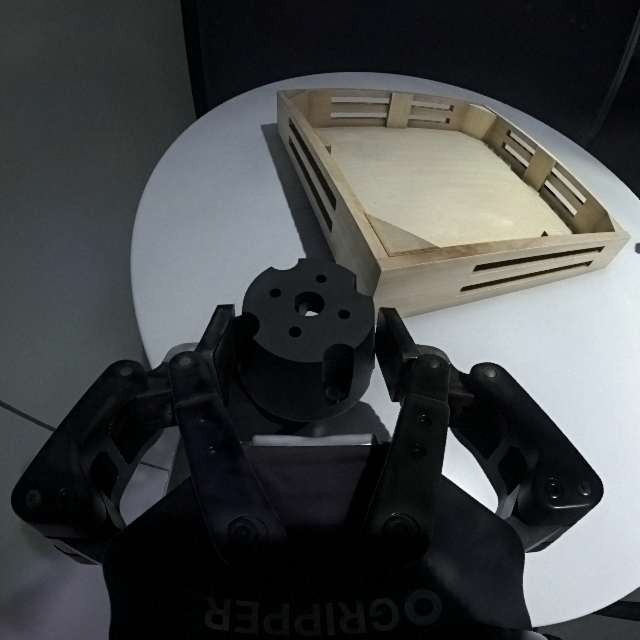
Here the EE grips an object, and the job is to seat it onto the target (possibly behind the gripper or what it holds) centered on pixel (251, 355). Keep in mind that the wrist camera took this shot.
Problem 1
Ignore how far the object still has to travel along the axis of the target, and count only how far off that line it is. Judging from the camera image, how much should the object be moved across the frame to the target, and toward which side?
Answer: 25 mm toward the left
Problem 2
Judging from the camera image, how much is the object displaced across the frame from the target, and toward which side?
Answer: 25 mm toward the right
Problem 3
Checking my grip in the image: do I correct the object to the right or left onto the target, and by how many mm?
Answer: Left, 25 mm
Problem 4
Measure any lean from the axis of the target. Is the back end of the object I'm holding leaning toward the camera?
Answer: No.
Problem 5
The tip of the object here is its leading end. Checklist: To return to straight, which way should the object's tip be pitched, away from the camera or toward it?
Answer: The tip should be pitched 4° away from the camera.
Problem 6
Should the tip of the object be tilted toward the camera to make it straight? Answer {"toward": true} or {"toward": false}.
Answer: {"toward": false}
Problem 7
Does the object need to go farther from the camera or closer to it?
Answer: Farther from the camera, by 6 mm.
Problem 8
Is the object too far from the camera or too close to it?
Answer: Too close to the camera, by 6 mm.
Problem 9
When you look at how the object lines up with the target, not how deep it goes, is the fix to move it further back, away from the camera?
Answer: Yes
